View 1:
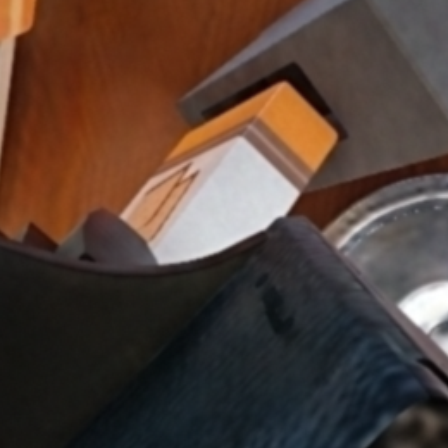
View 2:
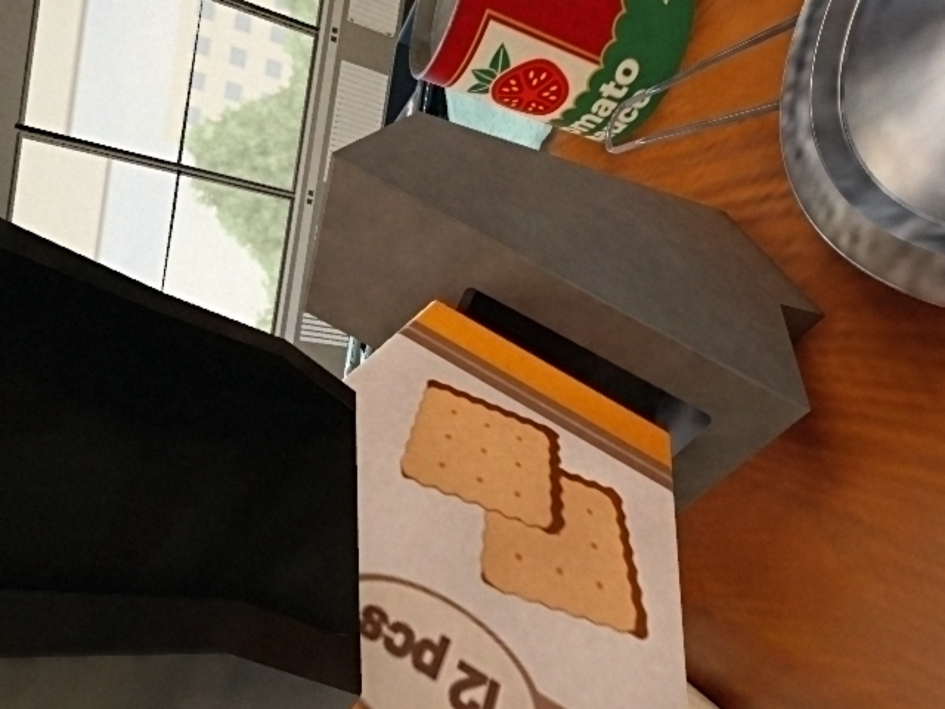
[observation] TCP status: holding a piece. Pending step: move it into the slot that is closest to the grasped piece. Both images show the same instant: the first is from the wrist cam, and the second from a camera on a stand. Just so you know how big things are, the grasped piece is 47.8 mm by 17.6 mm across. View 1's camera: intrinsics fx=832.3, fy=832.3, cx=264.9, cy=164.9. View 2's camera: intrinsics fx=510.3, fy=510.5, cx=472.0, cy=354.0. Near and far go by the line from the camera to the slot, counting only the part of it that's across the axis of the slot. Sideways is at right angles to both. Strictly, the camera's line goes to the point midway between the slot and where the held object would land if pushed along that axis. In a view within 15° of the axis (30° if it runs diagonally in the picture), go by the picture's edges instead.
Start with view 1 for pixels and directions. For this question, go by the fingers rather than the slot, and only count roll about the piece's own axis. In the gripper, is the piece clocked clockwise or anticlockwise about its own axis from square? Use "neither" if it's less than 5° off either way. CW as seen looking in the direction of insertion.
neither

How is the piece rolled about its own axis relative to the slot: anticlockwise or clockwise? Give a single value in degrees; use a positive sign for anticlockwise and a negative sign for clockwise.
0

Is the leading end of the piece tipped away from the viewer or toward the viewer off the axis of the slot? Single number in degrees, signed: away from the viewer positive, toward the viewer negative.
+1

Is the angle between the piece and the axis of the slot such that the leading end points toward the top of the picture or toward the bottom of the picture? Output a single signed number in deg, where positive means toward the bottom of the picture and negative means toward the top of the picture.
-10

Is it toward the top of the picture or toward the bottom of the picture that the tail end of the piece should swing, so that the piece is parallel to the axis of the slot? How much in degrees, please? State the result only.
up, 10°

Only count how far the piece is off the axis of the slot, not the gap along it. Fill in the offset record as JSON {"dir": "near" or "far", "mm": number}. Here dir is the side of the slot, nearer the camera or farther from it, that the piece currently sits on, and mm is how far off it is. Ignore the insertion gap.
{"dir": "near", "mm": 6}
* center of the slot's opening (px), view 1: (267, 124)
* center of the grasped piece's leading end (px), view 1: (258, 132)
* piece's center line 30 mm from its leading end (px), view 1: (186, 228)
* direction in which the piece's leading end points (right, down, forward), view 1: [0.52, -0.71, 0.48]
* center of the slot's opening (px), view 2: (564, 387)
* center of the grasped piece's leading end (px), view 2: (529, 397)
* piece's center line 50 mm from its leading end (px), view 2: (430, 634)
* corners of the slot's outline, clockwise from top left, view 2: (467, 284), (715, 418), (649, 478), (432, 361)
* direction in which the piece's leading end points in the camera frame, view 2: [0.30, -0.41, 0.86]
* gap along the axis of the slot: 0.6 cm
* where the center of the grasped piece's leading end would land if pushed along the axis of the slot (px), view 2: (537, 376)
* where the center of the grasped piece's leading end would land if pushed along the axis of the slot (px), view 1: (276, 116)
